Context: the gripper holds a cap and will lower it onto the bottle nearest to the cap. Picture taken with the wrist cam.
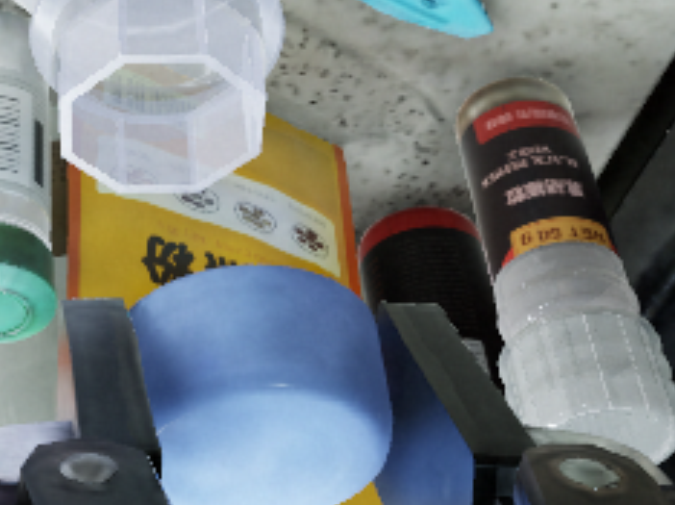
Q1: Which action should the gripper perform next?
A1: Shift the cap 7 mm left and 16 mm toward the camera. Then push it straight on.
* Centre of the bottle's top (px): (161, 127)
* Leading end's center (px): (241, 348)
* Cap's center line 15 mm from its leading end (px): (256, 459)
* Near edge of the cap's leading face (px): (236, 263)
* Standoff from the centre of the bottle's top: 22 mm
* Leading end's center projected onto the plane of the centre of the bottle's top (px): (226, 204)
